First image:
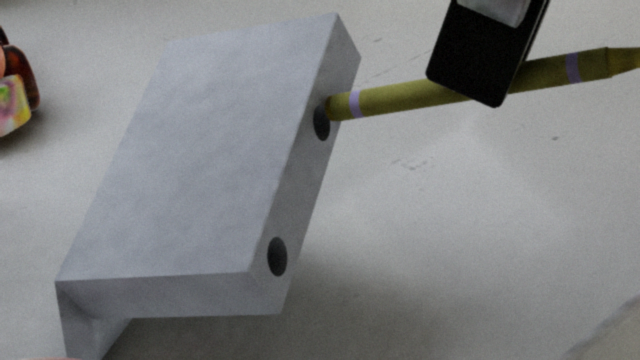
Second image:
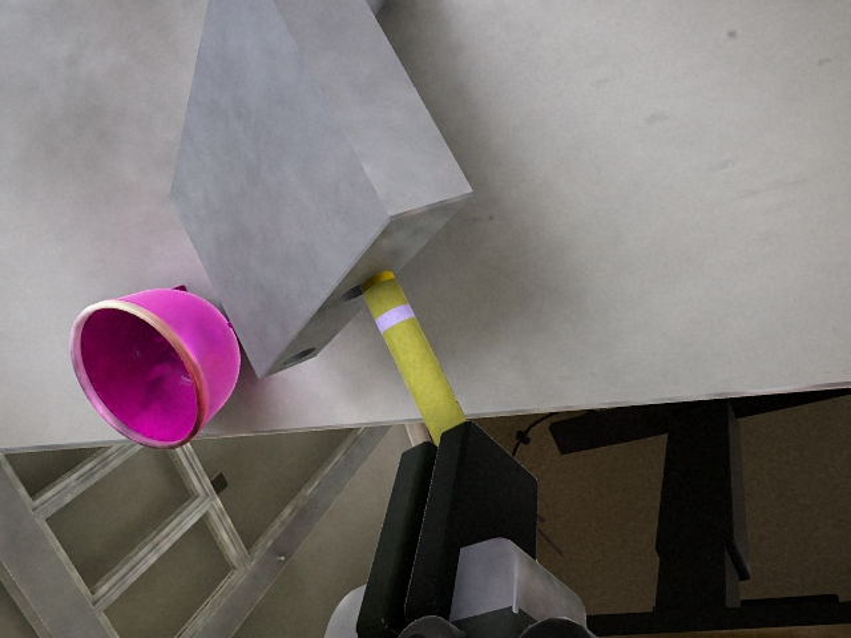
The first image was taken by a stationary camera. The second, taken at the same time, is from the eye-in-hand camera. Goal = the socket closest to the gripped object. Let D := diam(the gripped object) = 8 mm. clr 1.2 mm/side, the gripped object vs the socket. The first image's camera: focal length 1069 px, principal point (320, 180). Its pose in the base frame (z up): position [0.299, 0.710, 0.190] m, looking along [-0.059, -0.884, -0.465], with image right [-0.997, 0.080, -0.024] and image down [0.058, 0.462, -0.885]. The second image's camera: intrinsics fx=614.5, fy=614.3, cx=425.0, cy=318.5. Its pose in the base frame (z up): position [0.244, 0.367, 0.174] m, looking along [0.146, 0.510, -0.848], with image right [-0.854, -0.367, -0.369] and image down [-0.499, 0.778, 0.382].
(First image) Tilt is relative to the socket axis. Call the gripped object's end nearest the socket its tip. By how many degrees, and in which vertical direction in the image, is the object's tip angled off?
2° down
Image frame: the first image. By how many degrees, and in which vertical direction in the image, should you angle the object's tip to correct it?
2° up
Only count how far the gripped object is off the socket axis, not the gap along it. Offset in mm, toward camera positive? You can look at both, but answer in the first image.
-5 mm
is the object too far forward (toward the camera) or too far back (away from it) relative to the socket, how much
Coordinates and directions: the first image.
too far back, 5 mm
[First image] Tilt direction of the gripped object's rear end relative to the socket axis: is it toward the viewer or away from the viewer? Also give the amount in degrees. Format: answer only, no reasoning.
1° toward
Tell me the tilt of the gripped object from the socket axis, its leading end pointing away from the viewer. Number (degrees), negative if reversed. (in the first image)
+1
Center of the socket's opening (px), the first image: (321, 122)
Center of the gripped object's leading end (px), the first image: (330, 108)
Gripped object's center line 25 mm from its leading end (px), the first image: (409, 95)
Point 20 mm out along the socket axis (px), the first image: (386, 115)
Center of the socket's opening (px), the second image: (359, 290)
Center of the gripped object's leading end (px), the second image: (375, 278)
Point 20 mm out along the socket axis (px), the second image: (401, 371)
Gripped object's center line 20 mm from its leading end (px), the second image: (417, 363)
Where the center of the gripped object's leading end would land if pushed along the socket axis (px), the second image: (374, 276)
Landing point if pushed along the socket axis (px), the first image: (328, 109)
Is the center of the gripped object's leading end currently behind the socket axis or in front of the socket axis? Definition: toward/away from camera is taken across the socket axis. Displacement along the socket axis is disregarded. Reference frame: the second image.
In front
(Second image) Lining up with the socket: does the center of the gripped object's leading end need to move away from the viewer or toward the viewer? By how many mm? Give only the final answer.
5 mm away
